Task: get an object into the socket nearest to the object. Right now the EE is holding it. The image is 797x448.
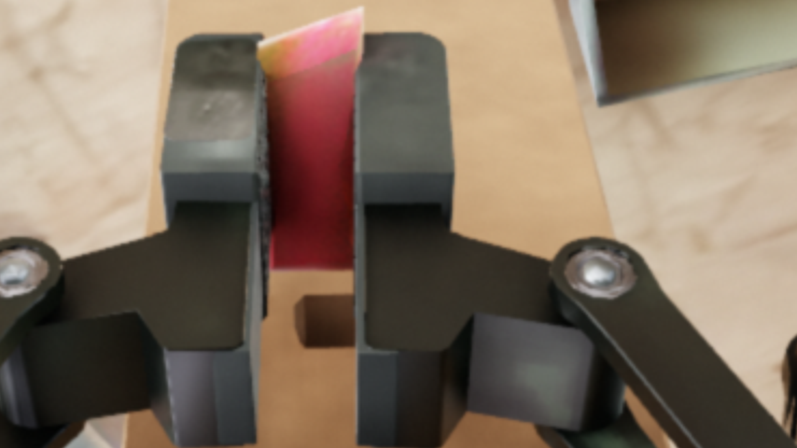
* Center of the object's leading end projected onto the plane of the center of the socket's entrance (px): (314, 352)

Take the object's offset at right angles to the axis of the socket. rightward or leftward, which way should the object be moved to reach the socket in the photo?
rightward

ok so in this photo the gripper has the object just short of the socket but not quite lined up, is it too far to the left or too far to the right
too far to the left
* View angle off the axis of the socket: 46.1°

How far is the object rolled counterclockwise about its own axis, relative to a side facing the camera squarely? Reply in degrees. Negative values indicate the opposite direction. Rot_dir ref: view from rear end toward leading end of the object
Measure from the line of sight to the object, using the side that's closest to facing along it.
-1.7
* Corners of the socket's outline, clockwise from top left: (293, 295), (410, 292), (415, 346), (294, 348)

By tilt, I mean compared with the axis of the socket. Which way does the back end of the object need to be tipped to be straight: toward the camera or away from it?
The back end needs to be tipped toward the camera.

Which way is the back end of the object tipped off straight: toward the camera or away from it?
The back end is tipped away from the camera.
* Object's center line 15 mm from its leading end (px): (310, 134)

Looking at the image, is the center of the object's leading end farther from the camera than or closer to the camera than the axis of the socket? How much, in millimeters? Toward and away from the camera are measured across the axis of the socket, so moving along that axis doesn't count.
4.5 mm closer
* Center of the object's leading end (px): (313, 264)
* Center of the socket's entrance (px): (353, 320)
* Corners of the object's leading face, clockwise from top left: (268, 250), (359, 249), (359, 279), (266, 279)
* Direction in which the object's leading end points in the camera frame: [0.03, 0.81, 0.59]
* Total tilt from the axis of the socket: 2.4°
